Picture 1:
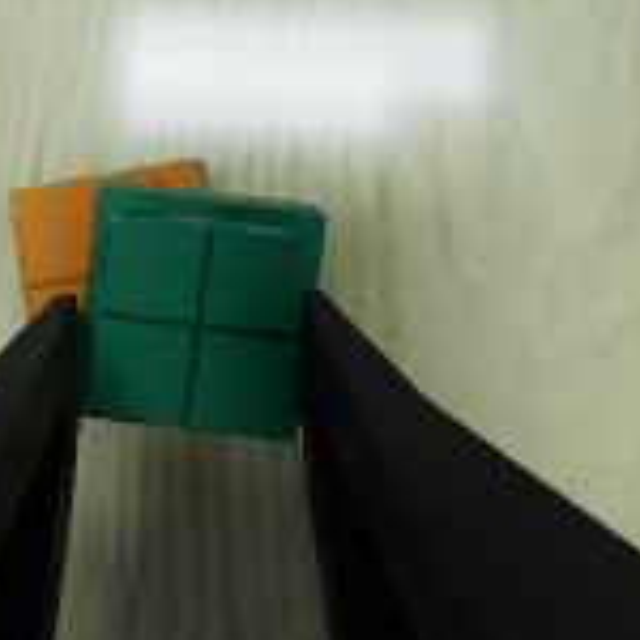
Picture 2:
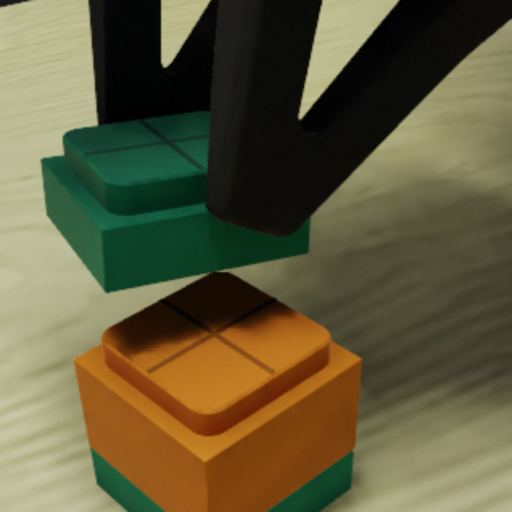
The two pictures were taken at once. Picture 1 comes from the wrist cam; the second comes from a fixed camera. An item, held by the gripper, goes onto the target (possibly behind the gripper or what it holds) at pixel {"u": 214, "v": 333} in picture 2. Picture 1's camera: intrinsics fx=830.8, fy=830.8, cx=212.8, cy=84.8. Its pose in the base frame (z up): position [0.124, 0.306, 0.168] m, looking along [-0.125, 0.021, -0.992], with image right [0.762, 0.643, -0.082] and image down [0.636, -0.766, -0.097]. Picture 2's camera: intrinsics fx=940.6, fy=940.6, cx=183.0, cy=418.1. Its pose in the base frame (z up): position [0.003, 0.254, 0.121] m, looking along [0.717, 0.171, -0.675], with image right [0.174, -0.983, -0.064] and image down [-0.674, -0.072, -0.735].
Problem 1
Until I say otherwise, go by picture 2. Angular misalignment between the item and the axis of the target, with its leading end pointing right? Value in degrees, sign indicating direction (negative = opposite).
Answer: -3

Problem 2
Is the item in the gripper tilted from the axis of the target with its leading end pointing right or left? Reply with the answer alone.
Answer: left

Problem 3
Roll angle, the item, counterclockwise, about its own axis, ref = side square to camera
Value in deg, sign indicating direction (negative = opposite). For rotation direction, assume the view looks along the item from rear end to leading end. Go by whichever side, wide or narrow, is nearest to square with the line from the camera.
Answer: +21

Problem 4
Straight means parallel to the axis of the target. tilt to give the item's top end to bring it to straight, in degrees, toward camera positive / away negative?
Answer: +8°

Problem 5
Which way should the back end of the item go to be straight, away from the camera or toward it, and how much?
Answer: Toward the camera, 8 degrees.

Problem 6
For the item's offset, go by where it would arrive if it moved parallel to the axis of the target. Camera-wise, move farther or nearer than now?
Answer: Nearer

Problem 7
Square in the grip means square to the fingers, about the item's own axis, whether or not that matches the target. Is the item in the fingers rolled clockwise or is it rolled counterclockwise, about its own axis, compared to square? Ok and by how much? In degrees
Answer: clockwise, 8 degrees

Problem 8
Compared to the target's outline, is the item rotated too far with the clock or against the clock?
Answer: with

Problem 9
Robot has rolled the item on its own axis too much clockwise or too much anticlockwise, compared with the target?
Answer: clockwise

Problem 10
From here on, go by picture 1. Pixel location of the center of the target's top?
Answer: [106, 274]

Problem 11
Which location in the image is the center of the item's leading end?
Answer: [197, 296]

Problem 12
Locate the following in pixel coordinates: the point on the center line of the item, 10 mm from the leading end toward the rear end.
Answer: [197, 316]

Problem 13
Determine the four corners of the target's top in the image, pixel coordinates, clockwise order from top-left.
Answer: [13, 205], [174, 176], [203, 345], [38, 372]

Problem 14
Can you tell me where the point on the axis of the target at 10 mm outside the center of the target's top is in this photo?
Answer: [92, 282]

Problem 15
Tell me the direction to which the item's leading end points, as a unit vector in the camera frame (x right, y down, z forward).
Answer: [-0.03, -0.01, 1.00]

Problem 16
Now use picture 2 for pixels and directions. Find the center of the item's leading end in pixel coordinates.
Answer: [171, 233]

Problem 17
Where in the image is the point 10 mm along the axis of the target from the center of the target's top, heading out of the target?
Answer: [211, 278]

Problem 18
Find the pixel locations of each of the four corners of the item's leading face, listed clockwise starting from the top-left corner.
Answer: [46, 214], [222, 185], [309, 253], [105, 293]

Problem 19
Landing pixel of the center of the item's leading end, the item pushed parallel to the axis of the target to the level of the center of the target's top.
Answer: [175, 281]

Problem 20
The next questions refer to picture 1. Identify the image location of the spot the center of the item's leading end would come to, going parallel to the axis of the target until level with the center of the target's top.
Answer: [203, 288]

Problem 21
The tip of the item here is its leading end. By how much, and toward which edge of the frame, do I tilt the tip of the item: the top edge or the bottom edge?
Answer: 6° toward the bottom edge

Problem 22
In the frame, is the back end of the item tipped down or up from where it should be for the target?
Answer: down
